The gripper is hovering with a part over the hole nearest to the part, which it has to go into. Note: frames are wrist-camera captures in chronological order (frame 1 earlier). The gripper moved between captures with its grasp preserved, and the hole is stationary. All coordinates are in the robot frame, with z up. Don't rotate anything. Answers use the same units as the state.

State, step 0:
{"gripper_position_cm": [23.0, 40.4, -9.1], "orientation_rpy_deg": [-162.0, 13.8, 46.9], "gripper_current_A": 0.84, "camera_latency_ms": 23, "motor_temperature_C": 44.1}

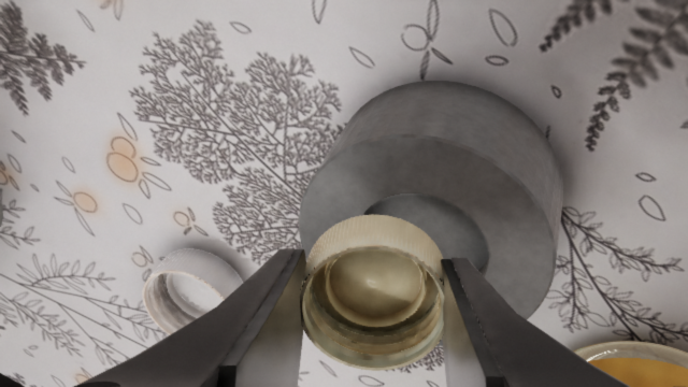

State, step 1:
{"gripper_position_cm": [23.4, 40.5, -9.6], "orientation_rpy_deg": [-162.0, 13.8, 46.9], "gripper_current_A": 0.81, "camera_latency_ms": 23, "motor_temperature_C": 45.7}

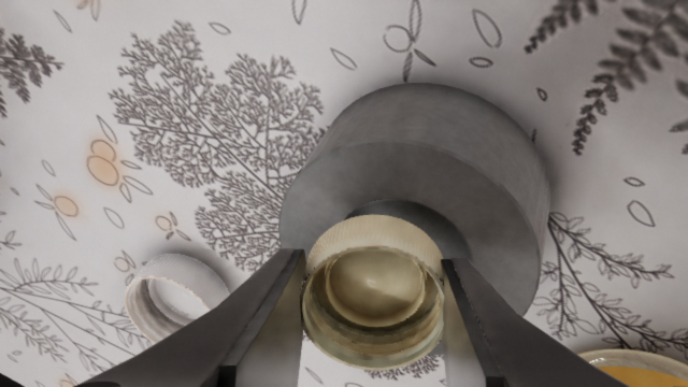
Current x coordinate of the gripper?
23.4 cm
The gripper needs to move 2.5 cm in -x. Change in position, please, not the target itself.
[-2.5, 0.0, 0.0]
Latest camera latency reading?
23 ms
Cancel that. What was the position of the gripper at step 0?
[23.0, 40.4, -9.1]
